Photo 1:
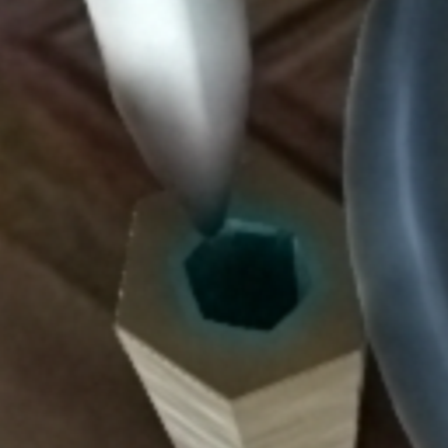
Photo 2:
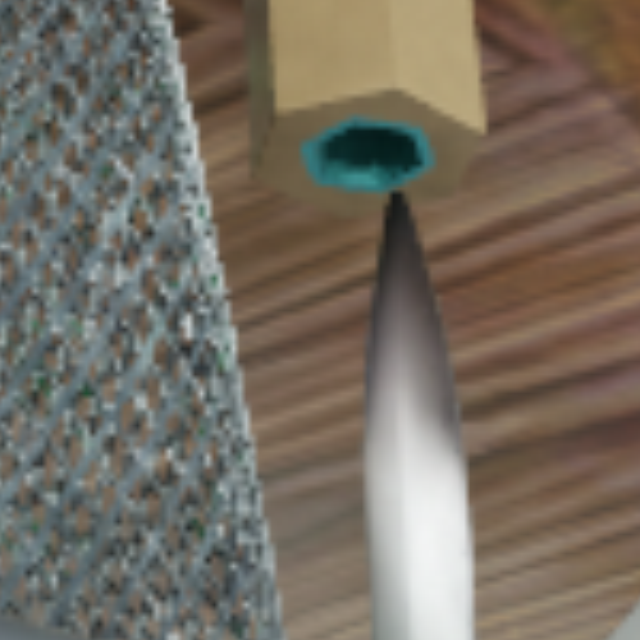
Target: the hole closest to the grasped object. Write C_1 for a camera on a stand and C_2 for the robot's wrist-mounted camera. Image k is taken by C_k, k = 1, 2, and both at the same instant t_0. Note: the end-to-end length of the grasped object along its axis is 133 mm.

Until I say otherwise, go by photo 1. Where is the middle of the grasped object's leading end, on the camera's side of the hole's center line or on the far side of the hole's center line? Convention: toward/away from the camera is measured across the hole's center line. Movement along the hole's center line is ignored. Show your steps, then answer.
Photo 1: leading end at (209, 231), hole at (248, 274)
Photo 2: leading end at (397, 195), hole at (367, 156)
Let g be the gap along the axis, d the offset away from photo 1's camera, and s the offset to the right in photo 1
s ≈ -2.1 mm
In photo 1 it looks 3.6 mm out along the axis: 0.34 g + 0.94 d + 0.03 s = 3.6
In photo 2 it looks 3.5 mm out along the axis: 0.82 g + 0.57 d + 0.02 s = 3.5
Solving: g = 2.2 mm, d = 3.1 mm
=> far side
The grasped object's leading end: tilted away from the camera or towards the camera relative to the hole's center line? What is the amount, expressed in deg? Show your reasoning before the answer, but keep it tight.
If it were straight, the grasped object would be seen about 22° from end-on
It's seen about 27° from end-on
Its tail end leans 27 - 22 = 5° away from the camera, so its leading end points towards the camera
=> towards, 5°
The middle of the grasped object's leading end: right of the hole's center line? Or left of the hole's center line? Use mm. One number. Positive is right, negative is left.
-2.1
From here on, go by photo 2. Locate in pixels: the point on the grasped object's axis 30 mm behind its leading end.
(418, 523)
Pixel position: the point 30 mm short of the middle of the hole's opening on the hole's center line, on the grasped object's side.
(390, 468)
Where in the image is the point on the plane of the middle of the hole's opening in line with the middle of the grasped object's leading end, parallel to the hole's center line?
(395, 173)
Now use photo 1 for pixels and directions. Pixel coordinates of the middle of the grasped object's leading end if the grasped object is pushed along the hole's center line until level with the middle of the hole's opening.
(212, 242)
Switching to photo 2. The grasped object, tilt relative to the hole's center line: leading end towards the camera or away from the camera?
towards
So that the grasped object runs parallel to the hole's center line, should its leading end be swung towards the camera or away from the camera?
away
